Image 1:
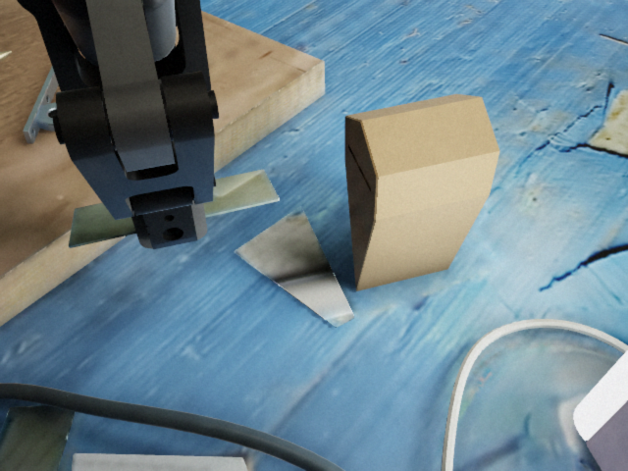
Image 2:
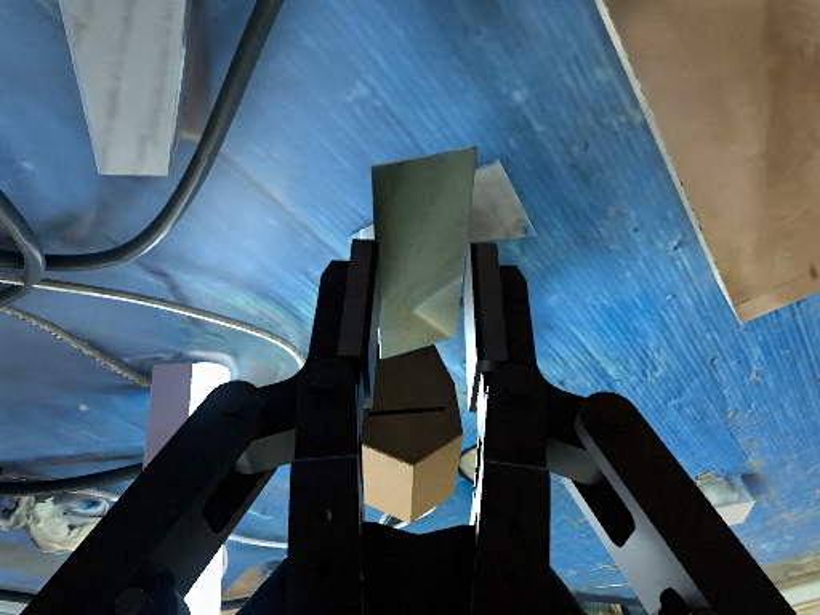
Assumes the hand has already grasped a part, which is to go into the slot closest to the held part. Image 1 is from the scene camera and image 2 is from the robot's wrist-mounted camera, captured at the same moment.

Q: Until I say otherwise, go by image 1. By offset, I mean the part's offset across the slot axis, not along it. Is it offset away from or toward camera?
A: Away
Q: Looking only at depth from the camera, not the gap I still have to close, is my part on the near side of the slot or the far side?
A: It's on the far side.
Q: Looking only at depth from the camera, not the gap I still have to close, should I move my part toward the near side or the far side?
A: Toward the near side.
